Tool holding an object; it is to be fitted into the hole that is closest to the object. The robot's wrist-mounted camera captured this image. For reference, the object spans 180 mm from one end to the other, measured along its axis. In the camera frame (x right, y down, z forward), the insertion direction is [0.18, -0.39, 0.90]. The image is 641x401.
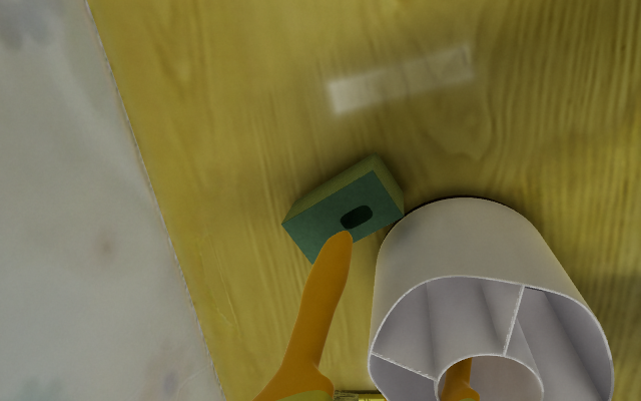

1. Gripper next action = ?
Move the object 6.7 mm right. Then push it straight in.
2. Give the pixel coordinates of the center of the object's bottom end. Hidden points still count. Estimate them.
(340, 235)
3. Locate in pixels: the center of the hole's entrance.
(356, 217)
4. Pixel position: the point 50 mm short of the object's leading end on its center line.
(323, 288)
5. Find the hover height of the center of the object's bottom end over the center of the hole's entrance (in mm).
29.7 mm
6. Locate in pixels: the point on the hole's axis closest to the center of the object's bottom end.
(351, 239)
